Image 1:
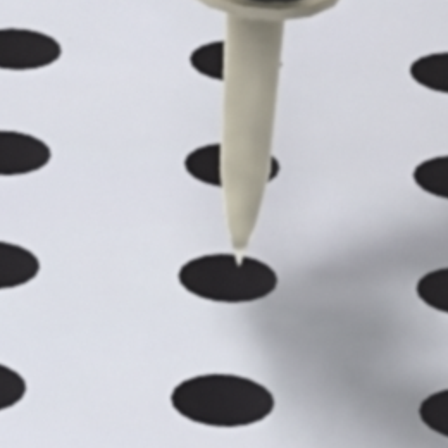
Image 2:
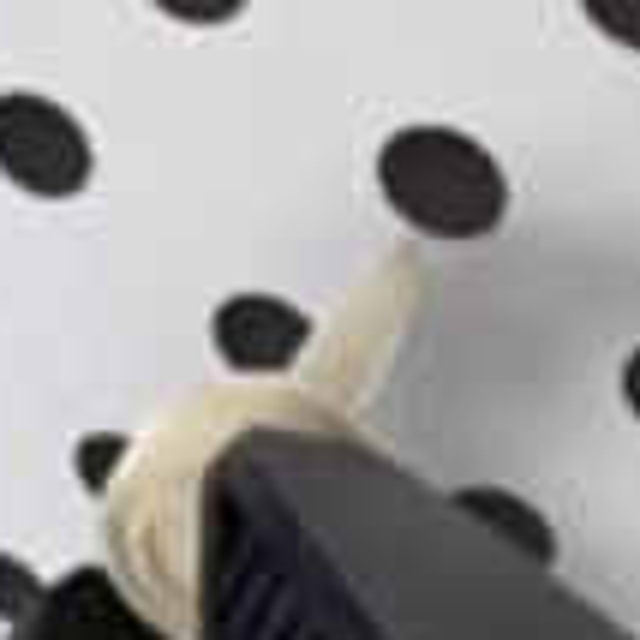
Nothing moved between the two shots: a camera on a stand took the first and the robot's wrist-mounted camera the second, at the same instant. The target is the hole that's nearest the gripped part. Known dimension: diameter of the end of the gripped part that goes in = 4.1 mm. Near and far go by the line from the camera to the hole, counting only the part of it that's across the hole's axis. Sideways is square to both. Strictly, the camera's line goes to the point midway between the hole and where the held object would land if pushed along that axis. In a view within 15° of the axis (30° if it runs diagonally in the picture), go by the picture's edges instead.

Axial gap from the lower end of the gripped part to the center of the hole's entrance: 2.8 mm
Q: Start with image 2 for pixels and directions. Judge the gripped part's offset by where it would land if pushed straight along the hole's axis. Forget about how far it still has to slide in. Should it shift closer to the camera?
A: Yes
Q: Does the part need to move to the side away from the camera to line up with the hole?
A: No
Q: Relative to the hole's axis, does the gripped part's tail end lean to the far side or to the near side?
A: Near side
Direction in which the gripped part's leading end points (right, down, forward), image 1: [-0.05, 0.90, 0.44]
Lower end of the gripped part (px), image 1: (238, 266)
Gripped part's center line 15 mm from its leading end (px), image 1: (247, 133)
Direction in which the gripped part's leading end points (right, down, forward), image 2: [0.29, -0.47, 0.83]
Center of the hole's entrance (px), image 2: (441, 183)
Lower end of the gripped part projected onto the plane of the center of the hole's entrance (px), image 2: (432, 210)
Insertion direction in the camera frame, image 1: [-0.04, 0.87, 0.49]
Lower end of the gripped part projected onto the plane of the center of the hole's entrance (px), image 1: (237, 290)
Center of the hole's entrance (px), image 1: (227, 278)
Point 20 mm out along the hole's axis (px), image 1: (238, 105)
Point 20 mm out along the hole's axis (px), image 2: (339, 346)
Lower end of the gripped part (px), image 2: (419, 231)
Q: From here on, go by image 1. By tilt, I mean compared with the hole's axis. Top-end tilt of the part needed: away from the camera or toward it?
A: The top end needs tilting 3° toward the camera.
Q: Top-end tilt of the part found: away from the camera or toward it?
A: The top end is tilted 3° away from the camera.
